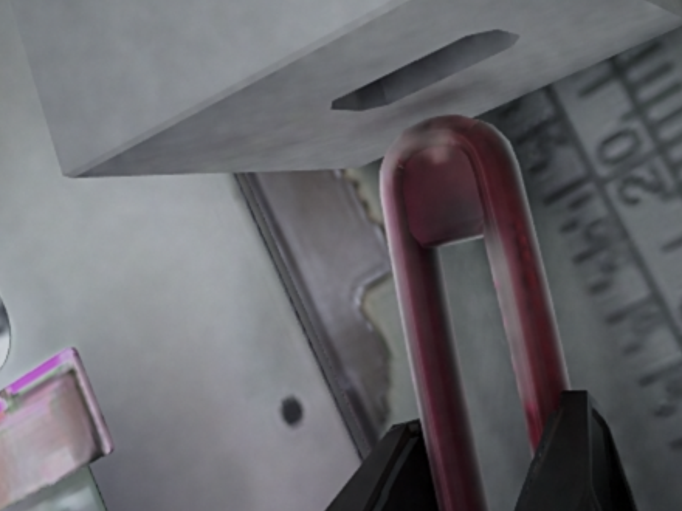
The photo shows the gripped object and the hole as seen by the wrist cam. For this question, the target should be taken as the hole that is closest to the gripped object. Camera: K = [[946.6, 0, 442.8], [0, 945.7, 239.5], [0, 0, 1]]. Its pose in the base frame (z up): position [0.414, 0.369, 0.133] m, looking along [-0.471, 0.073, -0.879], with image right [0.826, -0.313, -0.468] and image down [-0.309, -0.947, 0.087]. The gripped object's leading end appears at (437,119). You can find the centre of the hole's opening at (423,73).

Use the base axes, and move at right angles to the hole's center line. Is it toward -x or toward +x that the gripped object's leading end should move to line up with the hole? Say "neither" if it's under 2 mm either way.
+x
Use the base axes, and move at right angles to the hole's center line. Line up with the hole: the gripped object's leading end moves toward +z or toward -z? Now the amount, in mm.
14.6 mm +z
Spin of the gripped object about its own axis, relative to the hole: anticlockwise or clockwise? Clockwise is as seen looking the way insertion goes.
clockwise
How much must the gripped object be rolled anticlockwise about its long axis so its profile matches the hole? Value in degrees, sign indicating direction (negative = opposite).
4.5
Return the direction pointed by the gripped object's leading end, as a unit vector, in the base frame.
[0.11, 0.99, -0.06]
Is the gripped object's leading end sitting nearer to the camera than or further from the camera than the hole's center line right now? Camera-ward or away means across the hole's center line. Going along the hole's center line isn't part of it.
further
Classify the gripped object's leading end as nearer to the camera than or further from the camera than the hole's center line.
further
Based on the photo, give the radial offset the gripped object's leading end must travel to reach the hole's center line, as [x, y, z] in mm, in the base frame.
[7.4, 0.0, 14.6]
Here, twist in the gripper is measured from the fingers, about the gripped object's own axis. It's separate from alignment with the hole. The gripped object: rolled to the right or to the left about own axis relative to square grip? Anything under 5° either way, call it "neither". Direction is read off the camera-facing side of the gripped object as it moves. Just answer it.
right
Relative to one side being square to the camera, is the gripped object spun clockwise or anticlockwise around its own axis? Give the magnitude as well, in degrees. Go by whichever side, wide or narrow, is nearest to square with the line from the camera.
23.0° anticlockwise
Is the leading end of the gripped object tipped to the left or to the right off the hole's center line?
right
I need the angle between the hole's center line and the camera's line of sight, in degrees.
76.0
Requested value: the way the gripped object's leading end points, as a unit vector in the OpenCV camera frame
[-0.19, -0.98, 0.07]
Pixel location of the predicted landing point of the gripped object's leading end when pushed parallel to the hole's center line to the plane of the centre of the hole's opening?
(431,102)
